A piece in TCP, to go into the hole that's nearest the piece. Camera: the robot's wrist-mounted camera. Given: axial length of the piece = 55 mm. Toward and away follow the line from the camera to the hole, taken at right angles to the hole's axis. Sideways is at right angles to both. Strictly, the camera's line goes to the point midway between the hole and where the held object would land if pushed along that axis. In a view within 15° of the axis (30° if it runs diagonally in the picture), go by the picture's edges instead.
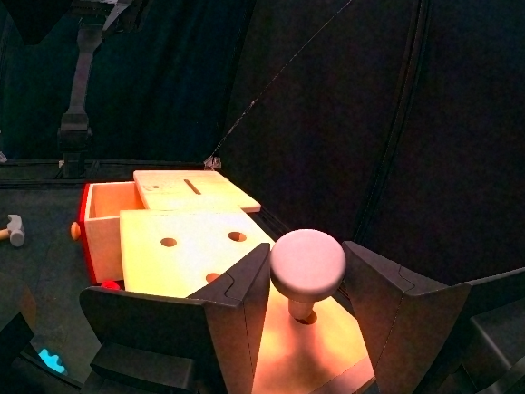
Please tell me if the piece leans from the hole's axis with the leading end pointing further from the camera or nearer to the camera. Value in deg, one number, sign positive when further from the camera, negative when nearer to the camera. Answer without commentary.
26
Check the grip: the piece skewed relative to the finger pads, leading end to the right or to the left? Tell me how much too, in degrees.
0°
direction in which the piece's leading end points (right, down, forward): [0.00, 0.73, 0.68]
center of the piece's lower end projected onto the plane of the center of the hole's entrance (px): (297, 313)
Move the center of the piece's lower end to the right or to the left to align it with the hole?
right
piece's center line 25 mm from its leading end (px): (303, 290)
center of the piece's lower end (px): (300, 308)
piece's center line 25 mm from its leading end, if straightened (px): (312, 276)
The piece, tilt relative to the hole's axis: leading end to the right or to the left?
right
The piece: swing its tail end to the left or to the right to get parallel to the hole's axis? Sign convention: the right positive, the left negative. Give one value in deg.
4
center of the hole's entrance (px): (304, 315)
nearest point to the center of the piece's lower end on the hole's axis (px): (306, 310)
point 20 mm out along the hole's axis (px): (315, 291)
